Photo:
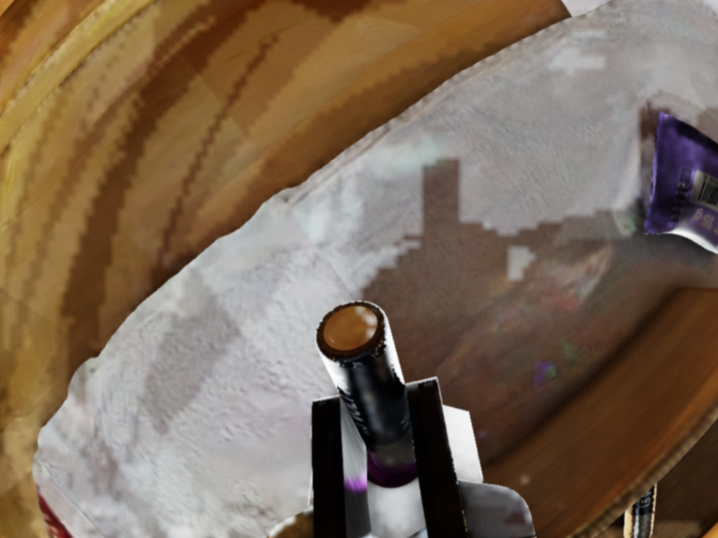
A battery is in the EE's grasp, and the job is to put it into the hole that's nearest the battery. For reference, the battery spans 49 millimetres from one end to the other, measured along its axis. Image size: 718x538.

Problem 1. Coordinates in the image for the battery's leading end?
(396, 451)

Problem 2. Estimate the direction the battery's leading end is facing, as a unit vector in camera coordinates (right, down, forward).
[0.17, 0.72, 0.68]

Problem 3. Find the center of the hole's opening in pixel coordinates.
(392, 457)

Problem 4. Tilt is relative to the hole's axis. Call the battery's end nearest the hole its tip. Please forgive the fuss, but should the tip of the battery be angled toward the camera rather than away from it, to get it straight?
Yes

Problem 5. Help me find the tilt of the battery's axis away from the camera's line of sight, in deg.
26.1°

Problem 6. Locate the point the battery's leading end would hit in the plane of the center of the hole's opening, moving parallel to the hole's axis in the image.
(397, 454)

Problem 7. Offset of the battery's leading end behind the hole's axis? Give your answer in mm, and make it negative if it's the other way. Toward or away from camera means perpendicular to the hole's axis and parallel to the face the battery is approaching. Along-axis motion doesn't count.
1

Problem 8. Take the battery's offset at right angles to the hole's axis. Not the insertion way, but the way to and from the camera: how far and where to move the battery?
1 mm closer to the camera

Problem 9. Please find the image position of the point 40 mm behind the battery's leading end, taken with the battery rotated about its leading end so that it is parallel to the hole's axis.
(369, 336)
